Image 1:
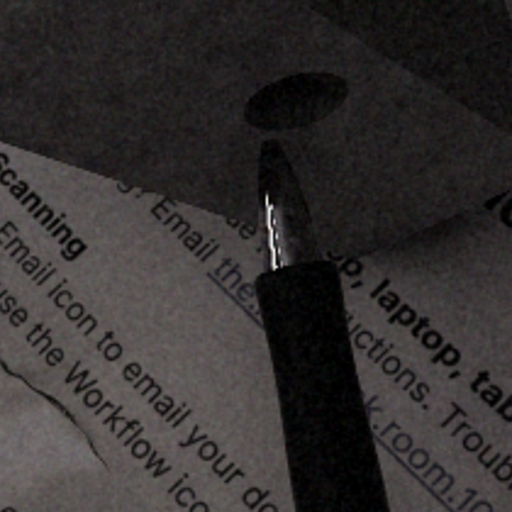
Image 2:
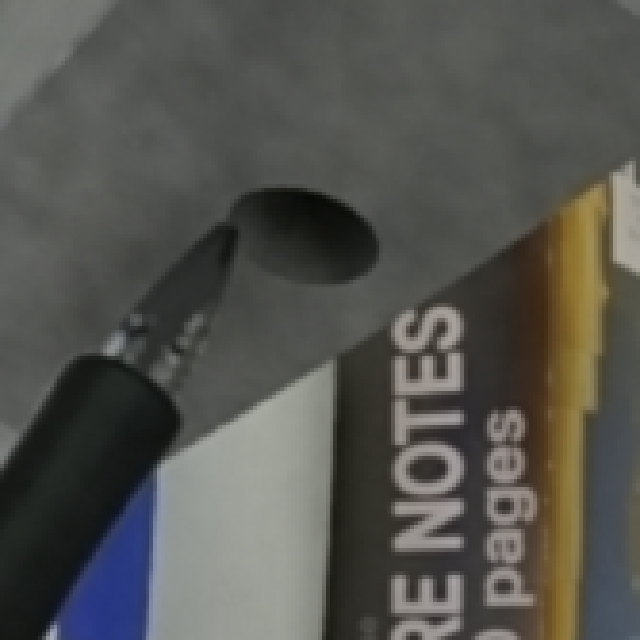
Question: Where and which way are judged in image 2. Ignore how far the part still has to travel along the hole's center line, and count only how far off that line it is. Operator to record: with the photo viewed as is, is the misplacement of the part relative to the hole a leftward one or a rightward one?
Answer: Leftward
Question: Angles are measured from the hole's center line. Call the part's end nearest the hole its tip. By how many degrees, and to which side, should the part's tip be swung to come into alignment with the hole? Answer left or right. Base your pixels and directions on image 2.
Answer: 12 degrees, left
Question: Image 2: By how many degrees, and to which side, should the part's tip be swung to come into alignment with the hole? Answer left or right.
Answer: 12 degrees, left
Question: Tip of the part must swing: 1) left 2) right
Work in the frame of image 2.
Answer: 1
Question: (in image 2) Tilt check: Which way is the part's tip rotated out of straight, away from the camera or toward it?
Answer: The tip is rotated 6° toward the camera.
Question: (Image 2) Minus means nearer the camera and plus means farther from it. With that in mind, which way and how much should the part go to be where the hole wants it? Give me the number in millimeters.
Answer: +0.7 mm
